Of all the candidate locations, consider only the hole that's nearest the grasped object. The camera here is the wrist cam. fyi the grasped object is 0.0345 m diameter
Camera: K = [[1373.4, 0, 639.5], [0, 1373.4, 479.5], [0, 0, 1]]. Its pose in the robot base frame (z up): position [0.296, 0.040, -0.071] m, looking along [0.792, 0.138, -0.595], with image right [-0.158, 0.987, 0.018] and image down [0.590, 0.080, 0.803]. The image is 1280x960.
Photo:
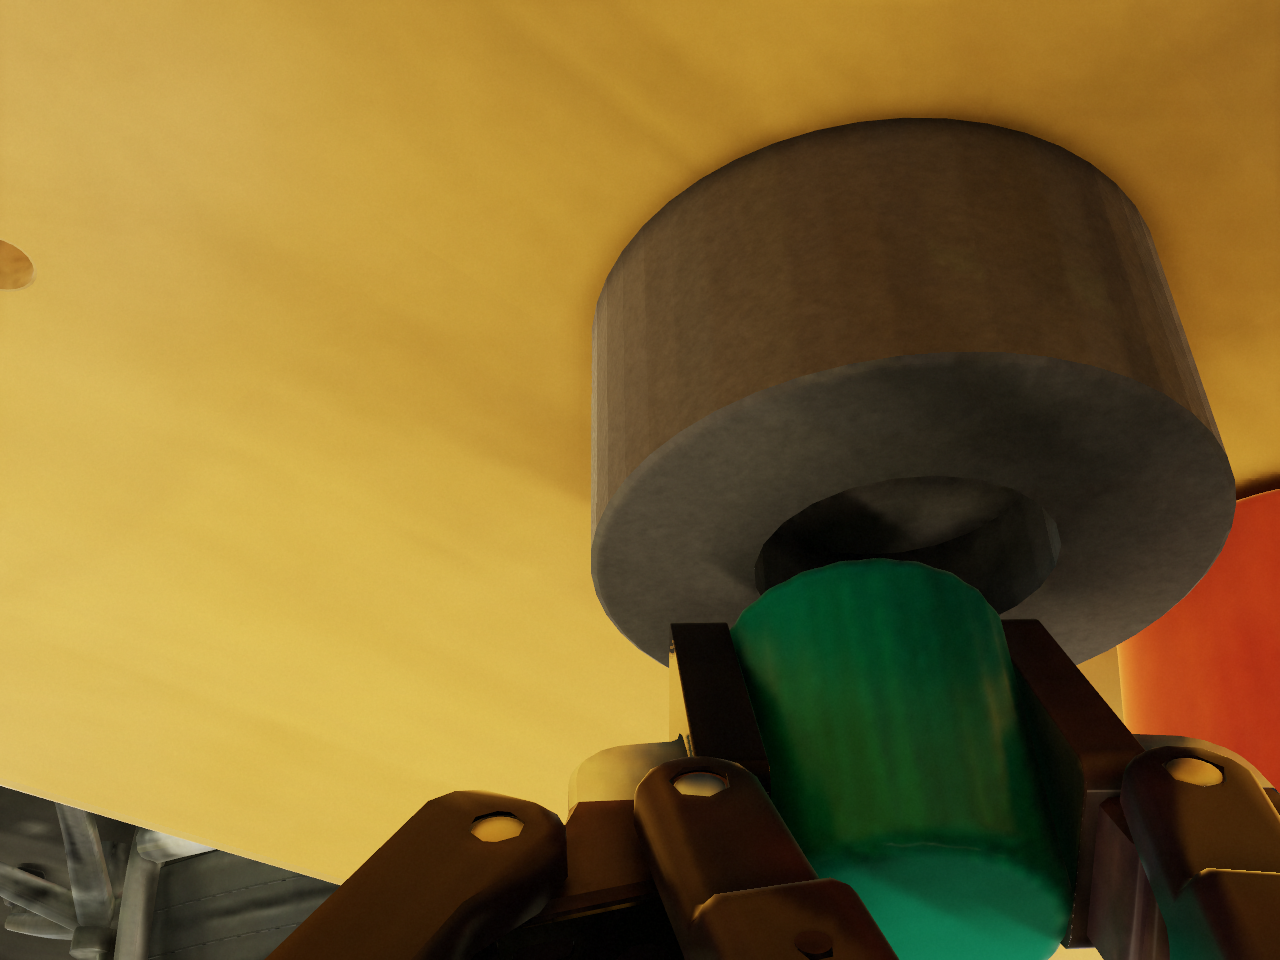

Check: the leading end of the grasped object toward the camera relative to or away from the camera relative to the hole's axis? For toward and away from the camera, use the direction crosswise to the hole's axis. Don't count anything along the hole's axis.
Away
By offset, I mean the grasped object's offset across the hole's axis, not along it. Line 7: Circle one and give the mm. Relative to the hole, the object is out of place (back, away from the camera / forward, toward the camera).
Back, away from the camera, 3.0 mm
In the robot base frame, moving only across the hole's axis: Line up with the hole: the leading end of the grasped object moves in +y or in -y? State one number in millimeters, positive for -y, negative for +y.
-5.4
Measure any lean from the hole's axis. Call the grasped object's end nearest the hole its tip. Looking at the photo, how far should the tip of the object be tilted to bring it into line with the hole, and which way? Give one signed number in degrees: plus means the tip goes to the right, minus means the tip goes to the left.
2°
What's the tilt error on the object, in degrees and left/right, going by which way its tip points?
2° left
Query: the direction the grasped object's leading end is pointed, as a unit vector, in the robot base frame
[0.22, 0.04, -0.97]
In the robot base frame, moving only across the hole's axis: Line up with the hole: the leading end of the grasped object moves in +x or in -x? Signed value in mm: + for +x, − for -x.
-5.3
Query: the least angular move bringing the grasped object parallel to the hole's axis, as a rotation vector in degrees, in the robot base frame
[-2, 13, 0]
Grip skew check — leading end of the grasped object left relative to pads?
No
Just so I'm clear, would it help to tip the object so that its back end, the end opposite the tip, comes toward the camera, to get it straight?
No
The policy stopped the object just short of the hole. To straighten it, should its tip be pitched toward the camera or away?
Its tip should be pitched toward the camera.
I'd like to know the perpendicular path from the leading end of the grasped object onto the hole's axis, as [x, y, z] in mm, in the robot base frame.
[-5.3, 5.4, 0.0]
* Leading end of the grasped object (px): [859, 653]
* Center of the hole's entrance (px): [905, 566]
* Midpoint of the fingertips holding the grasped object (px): [848, 693]
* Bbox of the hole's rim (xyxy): [754, 475, 1061, 642]
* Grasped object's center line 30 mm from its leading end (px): [898, 867]
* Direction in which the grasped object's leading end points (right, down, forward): [-0.01, -0.65, 0.76]
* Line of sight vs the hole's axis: 58°
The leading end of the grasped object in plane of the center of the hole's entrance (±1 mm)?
No
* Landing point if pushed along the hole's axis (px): [850, 585]
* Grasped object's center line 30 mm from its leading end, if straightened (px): [890, 896]
